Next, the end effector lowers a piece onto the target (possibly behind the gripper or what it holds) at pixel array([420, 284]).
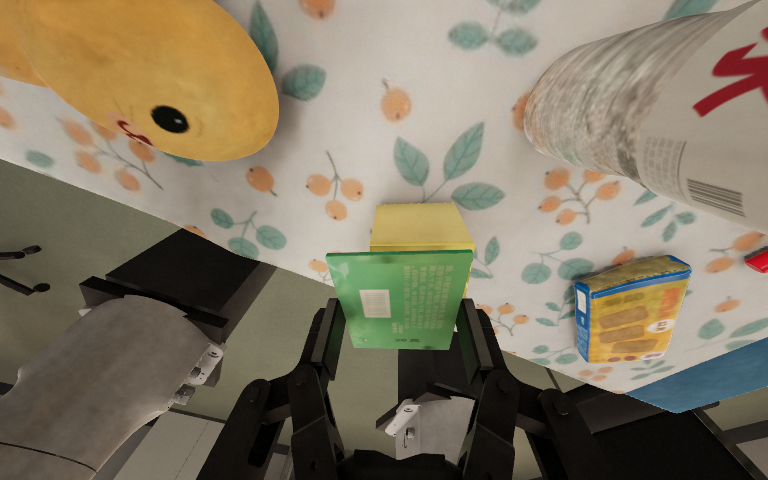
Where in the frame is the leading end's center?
[398, 308]
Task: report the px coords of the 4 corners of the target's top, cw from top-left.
[368, 246], [476, 244], [462, 315], [376, 314]
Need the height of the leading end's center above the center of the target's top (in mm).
33 mm
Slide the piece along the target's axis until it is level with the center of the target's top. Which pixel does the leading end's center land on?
[398, 271]
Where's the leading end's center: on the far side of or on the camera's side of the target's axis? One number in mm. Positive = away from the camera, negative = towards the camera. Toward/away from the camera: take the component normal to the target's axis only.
-13
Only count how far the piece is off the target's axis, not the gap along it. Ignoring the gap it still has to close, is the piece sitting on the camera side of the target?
Yes
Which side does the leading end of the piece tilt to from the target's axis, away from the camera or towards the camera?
towards
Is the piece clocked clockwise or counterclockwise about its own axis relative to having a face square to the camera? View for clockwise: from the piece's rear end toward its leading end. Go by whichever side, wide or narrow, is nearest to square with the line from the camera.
counterclockwise
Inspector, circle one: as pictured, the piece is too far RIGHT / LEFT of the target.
Left
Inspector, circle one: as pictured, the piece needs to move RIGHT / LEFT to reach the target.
Right
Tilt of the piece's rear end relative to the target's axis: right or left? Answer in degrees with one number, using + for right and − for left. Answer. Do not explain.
-1
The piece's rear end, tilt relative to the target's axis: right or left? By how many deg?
left, 1°
